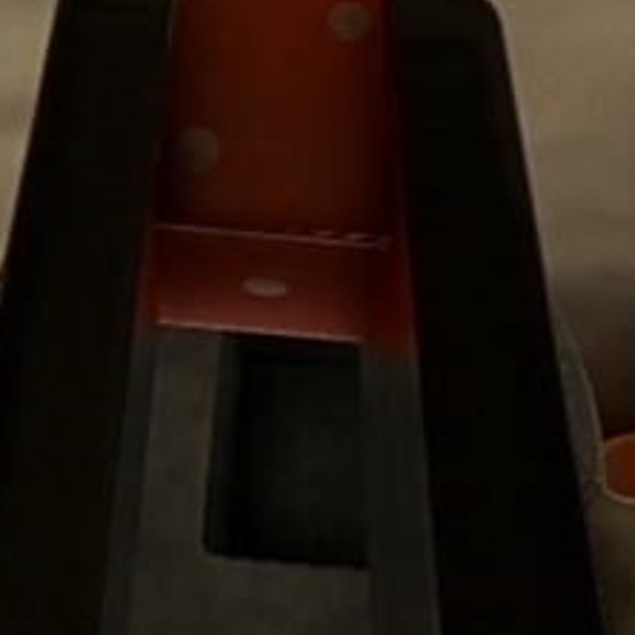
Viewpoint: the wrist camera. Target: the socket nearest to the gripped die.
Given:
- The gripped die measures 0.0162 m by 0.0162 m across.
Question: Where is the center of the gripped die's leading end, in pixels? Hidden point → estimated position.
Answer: (267, 204)
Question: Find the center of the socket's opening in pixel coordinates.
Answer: (323, 431)
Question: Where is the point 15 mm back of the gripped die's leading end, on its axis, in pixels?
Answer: (275, 92)
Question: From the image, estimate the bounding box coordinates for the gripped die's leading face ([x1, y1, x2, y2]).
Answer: [130, 77, 394, 351]
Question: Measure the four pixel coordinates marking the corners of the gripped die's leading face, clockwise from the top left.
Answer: (158, 77), (389, 96), (394, 351), (130, 326)
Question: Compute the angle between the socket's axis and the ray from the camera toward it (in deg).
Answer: 23 deg
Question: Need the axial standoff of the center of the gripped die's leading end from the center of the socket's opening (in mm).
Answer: 33 mm
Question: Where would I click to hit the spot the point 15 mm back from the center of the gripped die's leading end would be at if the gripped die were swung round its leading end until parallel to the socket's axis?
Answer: (229, 68)
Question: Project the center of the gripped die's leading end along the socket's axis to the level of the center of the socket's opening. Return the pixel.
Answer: (330, 429)
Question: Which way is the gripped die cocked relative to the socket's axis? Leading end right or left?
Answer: Left
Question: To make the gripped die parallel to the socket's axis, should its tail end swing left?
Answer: Yes
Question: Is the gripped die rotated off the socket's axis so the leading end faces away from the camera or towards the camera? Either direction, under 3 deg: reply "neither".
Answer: Away
